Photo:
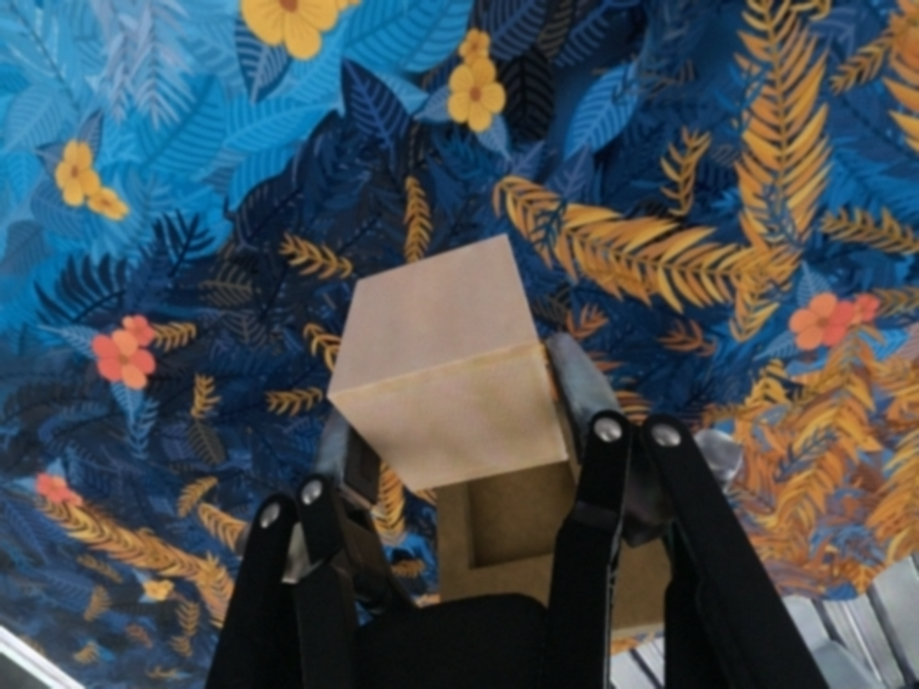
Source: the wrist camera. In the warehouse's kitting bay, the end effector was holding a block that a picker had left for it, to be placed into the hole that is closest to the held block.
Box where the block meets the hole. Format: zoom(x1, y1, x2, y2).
zoom(370, 290, 750, 670)
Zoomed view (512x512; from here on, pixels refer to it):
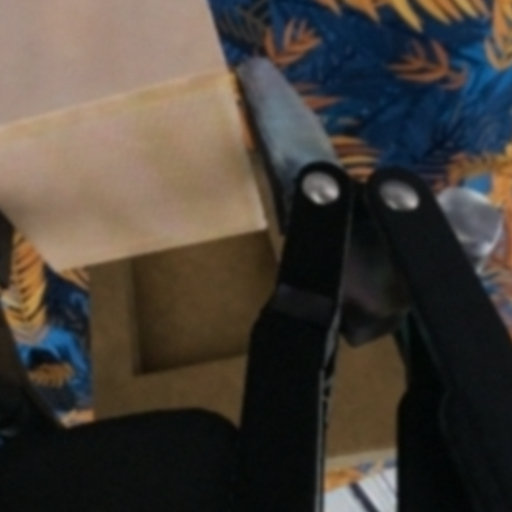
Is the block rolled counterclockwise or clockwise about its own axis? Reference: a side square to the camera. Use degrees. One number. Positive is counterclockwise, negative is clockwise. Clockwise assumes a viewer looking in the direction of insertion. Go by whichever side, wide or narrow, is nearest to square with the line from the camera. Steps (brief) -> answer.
Across its leading end, its midline runs from (58, 186) to (242, 142)
Square to the camera, that would run from (60, 206) to (233, 124)
So it's rolled about 15° clockwise
Answer: -15
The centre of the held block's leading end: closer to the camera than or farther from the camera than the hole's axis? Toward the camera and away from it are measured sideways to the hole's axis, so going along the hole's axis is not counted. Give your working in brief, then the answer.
Leading end at (147, 165), hole at (200, 277)
Gap along the axis ≈ 69.6 mm
Pushed straight in, it lands at (193, 264)
Its miss has a component of 14.5 px farther from the camera
Scale that way ≈ 2.45 px/mm
Offset = 14.5 / 2.45 = 5.9 mm
Answer: Farther
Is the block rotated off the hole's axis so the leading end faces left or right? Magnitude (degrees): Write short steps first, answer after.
Leading end at (147, 165)
50 mm back along its center line: (92, 49)
If it were straight, that would be at (93, 49)
The difference has a component of 1.0 px left
At about 4.05 px/mm, that's 1.0 / 4.05 = 0.2 mm
Its tail end leans asin(0.2 / 50) = 0° that way
Answer: 0 degrees
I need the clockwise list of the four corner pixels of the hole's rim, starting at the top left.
(119, 226), (257, 193), (306, 343), (132, 377)
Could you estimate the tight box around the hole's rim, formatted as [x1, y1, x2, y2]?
[119, 193, 306, 377]
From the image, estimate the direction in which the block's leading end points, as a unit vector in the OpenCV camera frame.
[0.31, 0.69, 0.65]
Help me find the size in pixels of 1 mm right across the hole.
2.6
